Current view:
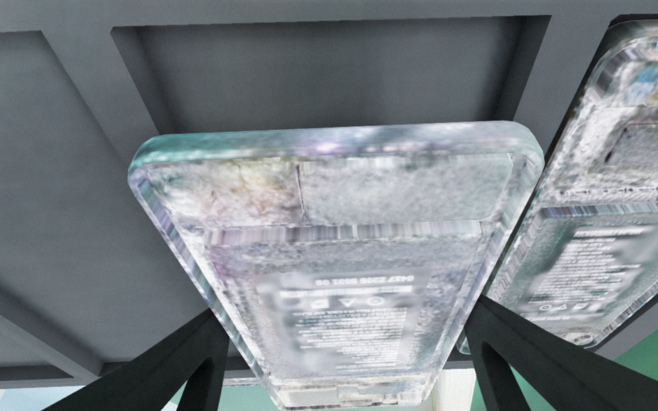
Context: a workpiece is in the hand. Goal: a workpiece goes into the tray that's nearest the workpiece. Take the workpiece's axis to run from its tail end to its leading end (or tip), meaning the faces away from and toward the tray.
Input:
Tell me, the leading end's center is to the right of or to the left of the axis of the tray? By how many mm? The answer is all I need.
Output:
right, 1 mm

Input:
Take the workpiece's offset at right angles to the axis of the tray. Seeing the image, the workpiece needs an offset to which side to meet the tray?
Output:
The left

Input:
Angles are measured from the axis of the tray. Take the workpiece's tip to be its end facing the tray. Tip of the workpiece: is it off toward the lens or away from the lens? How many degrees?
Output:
Toward the lens, 2°

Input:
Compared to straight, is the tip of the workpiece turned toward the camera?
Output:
Yes

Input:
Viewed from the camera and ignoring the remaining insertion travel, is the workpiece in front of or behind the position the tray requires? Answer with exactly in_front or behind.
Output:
behind

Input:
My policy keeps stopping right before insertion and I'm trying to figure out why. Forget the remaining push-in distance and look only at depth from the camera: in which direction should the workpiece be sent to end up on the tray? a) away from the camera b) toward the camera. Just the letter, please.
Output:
b
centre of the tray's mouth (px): (343, 275)
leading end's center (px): (347, 324)
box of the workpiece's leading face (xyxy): [122, 115, 545, 396]
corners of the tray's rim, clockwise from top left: (107, 24), (549, 11), (423, 360), (271, 368)
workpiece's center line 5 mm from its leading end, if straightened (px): (348, 338)
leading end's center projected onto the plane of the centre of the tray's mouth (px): (345, 281)
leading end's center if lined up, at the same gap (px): (345, 320)
